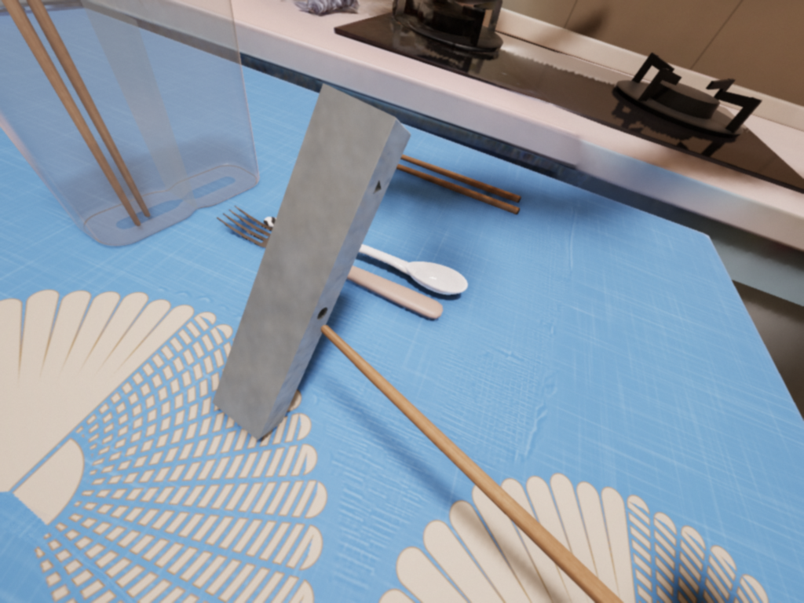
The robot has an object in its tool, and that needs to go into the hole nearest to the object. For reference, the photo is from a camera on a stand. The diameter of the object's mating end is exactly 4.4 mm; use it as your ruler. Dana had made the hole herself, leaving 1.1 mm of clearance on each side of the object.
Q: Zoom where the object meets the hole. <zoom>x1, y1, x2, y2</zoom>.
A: <zoom>280, 280, 380, 380</zoom>
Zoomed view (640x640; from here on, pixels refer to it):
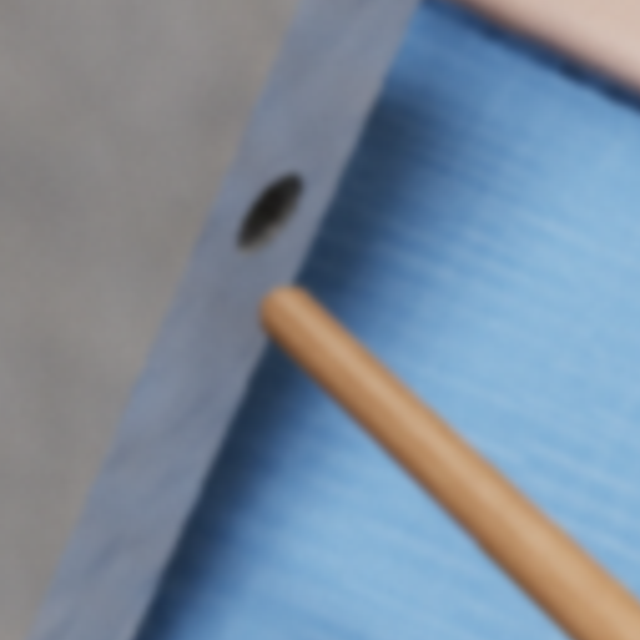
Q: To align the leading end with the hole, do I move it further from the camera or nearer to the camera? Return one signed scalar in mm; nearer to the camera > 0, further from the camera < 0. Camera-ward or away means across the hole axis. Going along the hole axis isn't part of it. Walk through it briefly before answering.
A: Leading end at (271,298), hole at (270,214)
Gap along the axis ≈ 4.6 mm
Pushed straight in, it lands at (218,262)
Its miss has a component of 12.8 px nearer to the camera
Scale that way ≈ 5.79 px/mm
Offset = 12.8 / 5.79 = 2.2 mm
So: -2.2
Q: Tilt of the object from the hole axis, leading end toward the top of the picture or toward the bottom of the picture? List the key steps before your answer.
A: Leading end at (271,298)
20 mm back along its center line: (479,499)
If it were straight, that would be at (507,460)
The difference has a component of 48.2 px toward the bottom of the picture
At about 15.5 px/mm, that's 48.2 / 15.5 = 3.1 mm
Its rear end leans asin(3.1 / 20) = 9° that way, so its leading end points toward the top of the picture
So: up
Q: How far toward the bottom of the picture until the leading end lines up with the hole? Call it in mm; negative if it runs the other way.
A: -4.7
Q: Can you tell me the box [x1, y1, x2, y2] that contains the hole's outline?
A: [236, 173, 302, 256]
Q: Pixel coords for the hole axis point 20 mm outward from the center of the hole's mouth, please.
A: (498,368)
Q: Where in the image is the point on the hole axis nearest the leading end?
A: (321,249)
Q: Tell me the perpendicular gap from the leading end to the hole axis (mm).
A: 5.2 mm
